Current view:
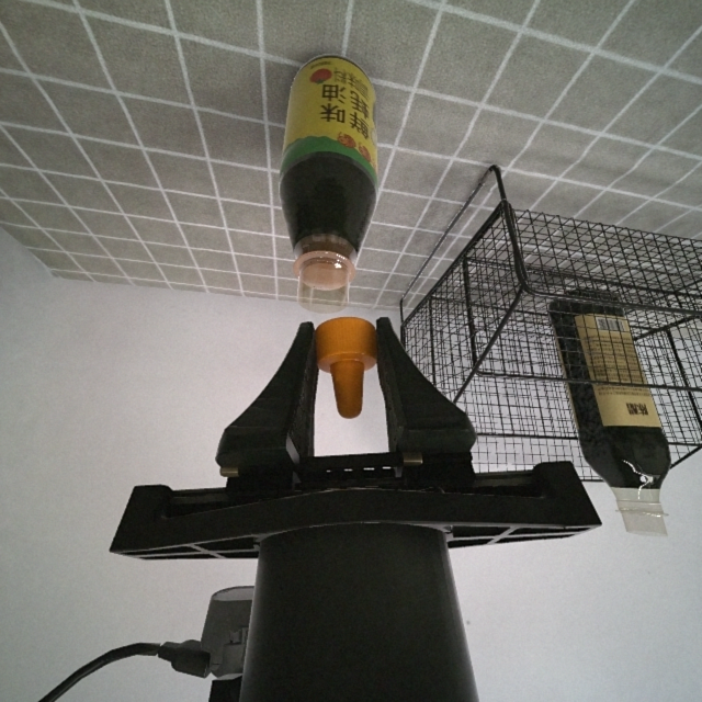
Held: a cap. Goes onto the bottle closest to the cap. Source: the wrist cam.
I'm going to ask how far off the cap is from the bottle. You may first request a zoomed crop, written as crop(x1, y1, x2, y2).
crop(220, 200, 450, 430)
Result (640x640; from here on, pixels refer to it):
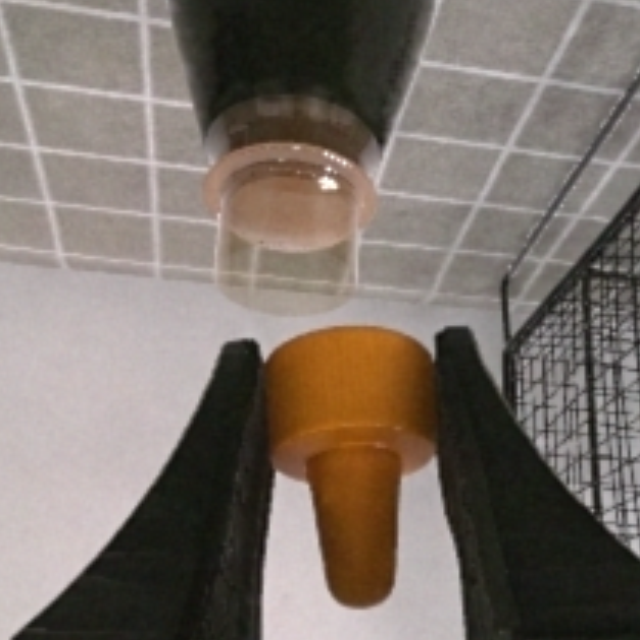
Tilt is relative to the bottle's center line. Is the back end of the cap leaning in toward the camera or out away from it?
toward
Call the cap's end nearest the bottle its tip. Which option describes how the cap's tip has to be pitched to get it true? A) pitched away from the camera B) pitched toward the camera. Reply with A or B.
B
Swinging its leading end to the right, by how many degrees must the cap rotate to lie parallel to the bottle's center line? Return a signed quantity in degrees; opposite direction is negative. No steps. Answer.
4
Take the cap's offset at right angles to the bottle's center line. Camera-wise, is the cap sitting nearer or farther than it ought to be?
farther
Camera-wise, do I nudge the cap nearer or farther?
nearer
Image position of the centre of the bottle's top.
[289, 214]
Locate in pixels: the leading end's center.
[348, 367]
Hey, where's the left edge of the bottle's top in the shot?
[217, 210]
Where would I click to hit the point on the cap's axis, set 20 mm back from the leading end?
[354, 468]
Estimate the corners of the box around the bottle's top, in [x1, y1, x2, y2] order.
[216, 169, 361, 252]
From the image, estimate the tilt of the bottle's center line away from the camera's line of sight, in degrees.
56
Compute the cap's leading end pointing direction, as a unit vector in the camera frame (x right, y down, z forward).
[-0.06, -0.91, 0.41]
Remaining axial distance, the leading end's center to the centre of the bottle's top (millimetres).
24.9 mm
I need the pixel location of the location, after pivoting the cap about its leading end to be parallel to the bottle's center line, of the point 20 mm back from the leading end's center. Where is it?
[345, 471]
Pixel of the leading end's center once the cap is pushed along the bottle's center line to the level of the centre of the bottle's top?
[350, 251]
